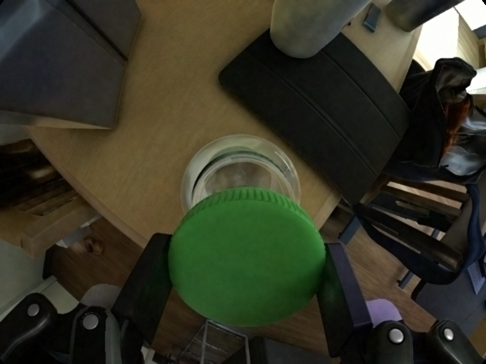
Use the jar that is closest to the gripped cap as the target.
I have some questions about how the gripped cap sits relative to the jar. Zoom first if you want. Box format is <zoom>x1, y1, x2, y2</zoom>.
<zoom>130, 90, 370, 330</zoom>
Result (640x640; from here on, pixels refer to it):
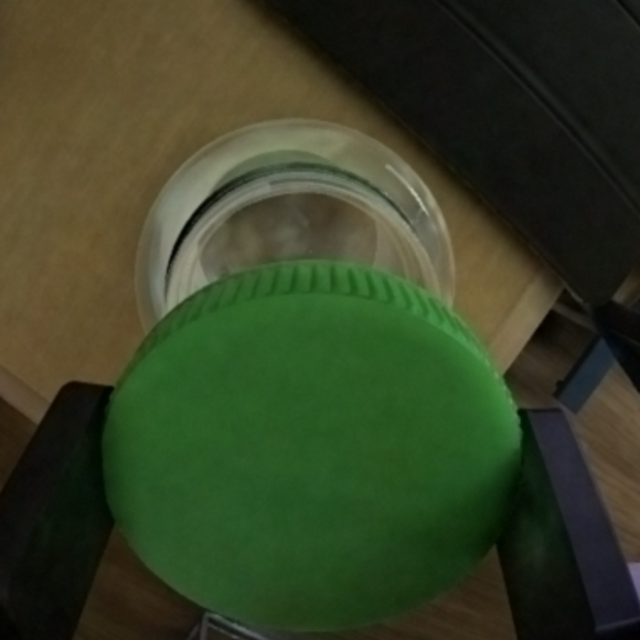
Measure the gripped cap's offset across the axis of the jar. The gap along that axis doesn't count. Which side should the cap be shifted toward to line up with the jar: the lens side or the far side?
the lens side
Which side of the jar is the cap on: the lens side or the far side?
the far side
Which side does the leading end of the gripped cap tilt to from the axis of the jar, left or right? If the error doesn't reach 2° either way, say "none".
right
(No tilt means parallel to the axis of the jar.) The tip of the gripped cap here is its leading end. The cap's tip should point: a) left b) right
a
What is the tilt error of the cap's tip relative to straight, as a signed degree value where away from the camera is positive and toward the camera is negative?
-5°
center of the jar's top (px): (305, 327)
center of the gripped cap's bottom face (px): (311, 453)
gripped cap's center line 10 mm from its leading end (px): (310, 492)
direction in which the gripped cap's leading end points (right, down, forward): [0.02, -0.20, 0.98]
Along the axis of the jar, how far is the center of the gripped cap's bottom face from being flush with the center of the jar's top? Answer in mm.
Unclear when looking along the axis: about 13 to 24 mm. A side view would settle it.
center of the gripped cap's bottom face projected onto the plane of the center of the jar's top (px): (306, 414)
